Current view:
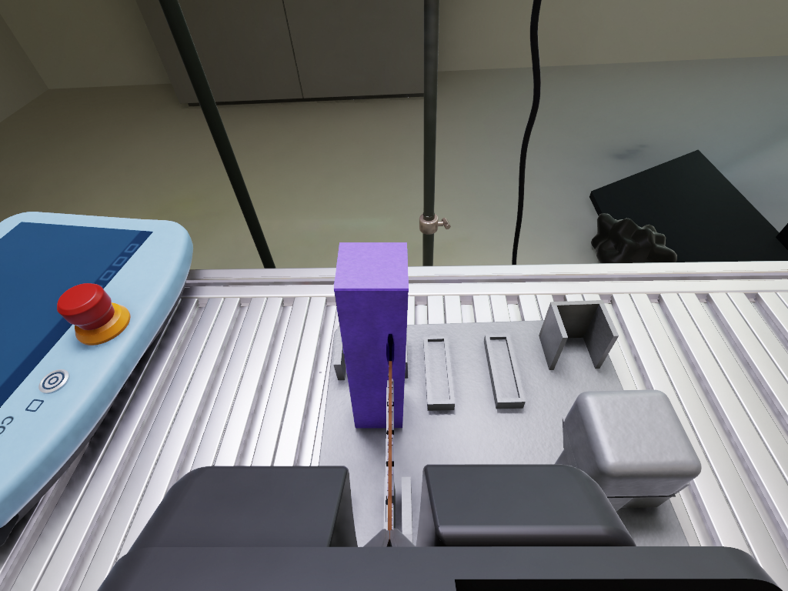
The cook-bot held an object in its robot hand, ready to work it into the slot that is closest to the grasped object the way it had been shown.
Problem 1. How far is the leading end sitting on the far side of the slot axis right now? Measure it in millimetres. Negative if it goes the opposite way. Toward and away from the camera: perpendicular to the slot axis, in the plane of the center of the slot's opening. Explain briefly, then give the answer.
Leading end at (390, 378), slot at (390, 352)
Gap along the axis ≈ 12.9 mm
Pushed straight in, it lands at (390, 356)
Its miss has a component of 4.3 px to the far side
Scale that way ≈ 1.1 px/mm
Offset = 4.3 / 1.1 = 3.9 mm
Final answer: +3.9
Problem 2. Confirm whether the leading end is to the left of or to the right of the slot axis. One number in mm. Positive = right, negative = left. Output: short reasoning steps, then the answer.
Leading end at (390, 378), slot at (390, 352)
Gap along the axis ≈ 12.9 mm
Pushed straight in, it lands at (390, 356)
Its miss has a component of 0.3 px right
Scale that way ≈ 1.94 px/mm
Offset = 0.3 / 1.94 = 0.2 mm
Final answer: +0.2
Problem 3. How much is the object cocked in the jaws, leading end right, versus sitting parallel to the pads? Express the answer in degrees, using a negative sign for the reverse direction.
0
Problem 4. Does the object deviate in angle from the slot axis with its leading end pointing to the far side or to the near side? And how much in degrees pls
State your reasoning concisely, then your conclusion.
If it were straight, the object would be seen about 59° from end-on
It's seen about 59° from end-on
Its back end leans 59 - 59 = 0°
Final answer: 0 degrees
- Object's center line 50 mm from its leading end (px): (390, 483)
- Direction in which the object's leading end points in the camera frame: [0.00, -0.74, 0.68]
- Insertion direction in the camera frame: [0.00, -0.74, 0.67]
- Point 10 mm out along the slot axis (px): (390, 368)
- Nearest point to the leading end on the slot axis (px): (390, 374)
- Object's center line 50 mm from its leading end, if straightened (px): (390, 483)
